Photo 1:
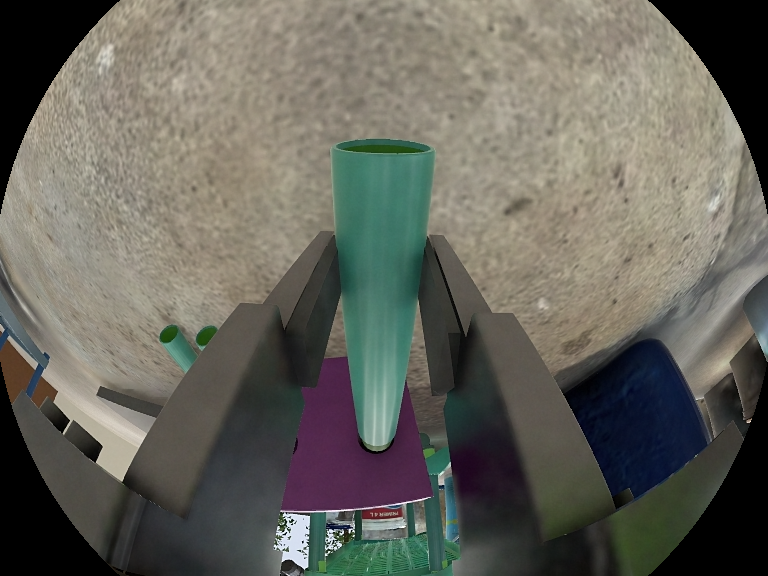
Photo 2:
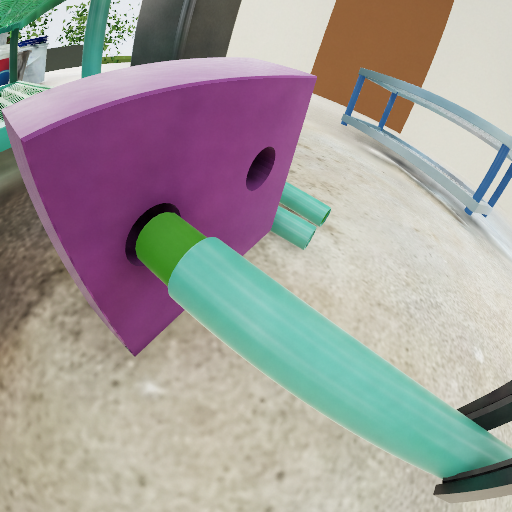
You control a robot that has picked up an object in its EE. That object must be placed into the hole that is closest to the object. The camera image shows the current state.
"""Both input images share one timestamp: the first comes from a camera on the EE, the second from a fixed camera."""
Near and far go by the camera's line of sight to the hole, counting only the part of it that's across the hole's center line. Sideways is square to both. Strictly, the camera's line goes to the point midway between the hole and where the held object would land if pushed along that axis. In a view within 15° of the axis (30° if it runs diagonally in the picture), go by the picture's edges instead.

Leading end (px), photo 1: [376, 437]
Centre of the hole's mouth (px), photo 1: [375, 436]
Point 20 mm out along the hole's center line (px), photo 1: [375, 427]
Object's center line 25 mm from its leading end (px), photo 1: [377, 424]
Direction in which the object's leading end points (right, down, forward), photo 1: [-0.03, 0.78, 0.63]
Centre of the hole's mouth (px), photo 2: [154, 235]
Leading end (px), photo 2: [157, 236]
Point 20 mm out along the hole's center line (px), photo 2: [194, 267]
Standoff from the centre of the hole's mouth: 2.5 mm
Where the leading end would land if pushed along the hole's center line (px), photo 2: [153, 232]
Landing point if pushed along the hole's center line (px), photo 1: [376, 438]

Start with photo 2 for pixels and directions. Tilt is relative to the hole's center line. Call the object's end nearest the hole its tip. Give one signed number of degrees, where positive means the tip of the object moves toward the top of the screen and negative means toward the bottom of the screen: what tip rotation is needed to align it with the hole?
-2

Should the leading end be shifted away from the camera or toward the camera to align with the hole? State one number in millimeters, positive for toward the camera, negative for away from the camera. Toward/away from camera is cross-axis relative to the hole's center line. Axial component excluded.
-1.7

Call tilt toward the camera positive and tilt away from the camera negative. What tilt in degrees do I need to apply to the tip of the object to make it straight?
-2°

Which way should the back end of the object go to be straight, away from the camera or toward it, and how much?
Toward the camera, 2 degrees.

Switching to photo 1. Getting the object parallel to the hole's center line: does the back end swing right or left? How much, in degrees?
0°
